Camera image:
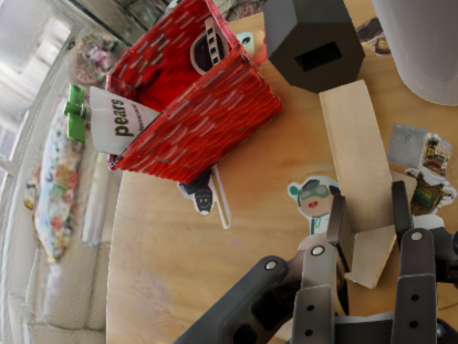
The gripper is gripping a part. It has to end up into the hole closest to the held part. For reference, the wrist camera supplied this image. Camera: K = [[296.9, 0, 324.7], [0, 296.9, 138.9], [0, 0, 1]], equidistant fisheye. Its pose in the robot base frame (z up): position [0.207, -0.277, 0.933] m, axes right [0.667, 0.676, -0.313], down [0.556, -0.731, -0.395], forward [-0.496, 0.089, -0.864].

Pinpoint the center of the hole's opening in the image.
[318, 57]

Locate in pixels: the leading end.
[343, 90]

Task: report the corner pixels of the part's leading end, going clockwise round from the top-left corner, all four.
[318, 92], [363, 78], [367, 88], [326, 101]

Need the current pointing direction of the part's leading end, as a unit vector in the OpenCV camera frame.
[-0.20, -0.94, 0.28]

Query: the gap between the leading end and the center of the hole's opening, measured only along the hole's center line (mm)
32 mm

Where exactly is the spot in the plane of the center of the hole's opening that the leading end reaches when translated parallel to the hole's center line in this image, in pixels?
[332, 51]

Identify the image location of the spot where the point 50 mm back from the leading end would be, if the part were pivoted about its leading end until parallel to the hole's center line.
[366, 173]

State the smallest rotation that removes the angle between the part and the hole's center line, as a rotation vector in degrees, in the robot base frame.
[-6, -9, 3]

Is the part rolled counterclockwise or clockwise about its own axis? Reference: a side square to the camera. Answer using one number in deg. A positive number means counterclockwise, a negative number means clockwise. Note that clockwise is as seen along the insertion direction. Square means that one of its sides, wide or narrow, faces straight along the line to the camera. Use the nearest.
7

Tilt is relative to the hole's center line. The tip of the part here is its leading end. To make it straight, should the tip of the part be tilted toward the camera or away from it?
The tip should be tilted 12° away from the camera.

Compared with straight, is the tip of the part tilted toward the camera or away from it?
The tip is tilted 12° toward the camera.

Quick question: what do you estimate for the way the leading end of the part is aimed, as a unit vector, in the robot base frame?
[-0.80, 0.57, 0.20]

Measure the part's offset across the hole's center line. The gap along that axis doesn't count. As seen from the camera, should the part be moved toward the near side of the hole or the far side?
far

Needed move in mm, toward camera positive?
-2 mm
